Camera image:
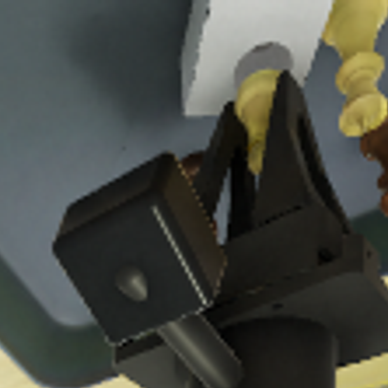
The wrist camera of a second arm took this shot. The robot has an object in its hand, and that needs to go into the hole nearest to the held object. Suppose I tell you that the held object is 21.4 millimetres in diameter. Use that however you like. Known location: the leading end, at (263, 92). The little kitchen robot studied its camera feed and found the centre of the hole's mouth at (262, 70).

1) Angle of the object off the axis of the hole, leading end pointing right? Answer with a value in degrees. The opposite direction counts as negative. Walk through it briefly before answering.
Leading end at (263, 92)
30 mm back along its center line: (261, 164)
If it were straight, that would be at (268, 159)
The difference has a component of 7.3 px left
At about 2.75 px/mm, that's 7.3 / 2.75 = 2.7 mm
Its tail end leans asin(2.7 / 30) = 5° that way, so its leading end points right
So: 5
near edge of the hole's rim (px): (260, 44)
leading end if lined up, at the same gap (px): (264, 92)
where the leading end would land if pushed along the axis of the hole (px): (262, 69)
